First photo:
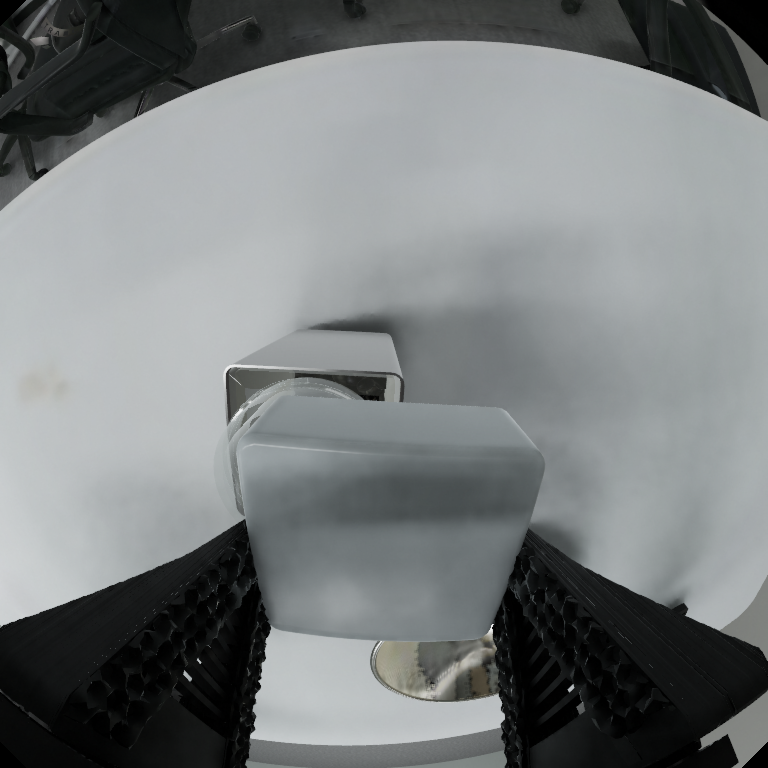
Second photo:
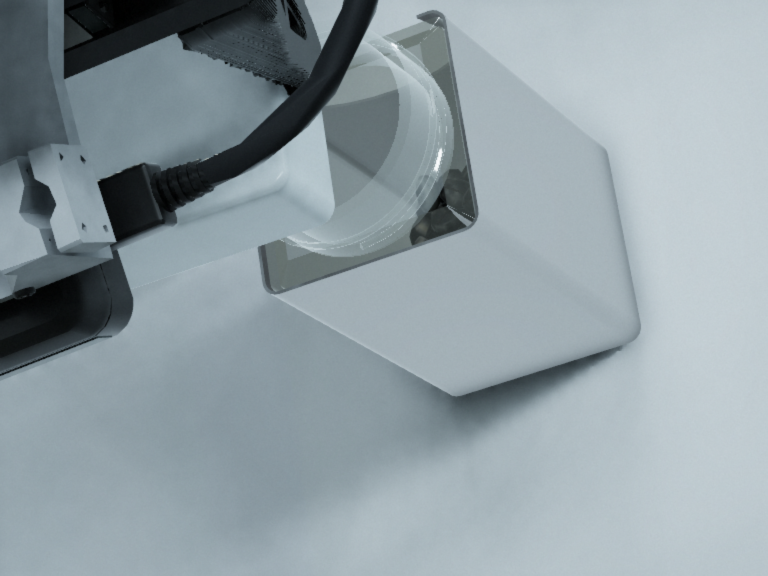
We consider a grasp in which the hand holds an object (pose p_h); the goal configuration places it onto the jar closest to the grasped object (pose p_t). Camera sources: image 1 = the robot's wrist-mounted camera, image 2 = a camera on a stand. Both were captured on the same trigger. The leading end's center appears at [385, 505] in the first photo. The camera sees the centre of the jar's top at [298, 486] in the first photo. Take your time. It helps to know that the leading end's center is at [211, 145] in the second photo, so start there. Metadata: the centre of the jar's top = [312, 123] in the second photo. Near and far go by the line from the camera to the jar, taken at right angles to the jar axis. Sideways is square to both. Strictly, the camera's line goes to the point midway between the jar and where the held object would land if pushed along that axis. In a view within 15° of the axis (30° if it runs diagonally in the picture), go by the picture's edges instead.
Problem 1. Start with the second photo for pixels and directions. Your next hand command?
Swing the object's back end 2 degrees down in the image, pivoting on its leading end. Shift the object 17.4 mm up in the image and 17.4 mm towards the camera. Then push it straight on.
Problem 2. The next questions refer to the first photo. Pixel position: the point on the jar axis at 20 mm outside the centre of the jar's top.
[282, 529]
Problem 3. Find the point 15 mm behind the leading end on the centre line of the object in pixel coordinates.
[385, 542]
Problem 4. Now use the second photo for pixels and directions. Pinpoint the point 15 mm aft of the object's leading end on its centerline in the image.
[179, 122]
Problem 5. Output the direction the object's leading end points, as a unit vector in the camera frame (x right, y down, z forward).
[0.44, 0.31, 0.85]
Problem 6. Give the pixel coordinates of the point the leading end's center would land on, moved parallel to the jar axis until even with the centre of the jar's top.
[222, 152]
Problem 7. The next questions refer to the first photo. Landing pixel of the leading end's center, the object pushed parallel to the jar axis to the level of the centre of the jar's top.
[385, 495]
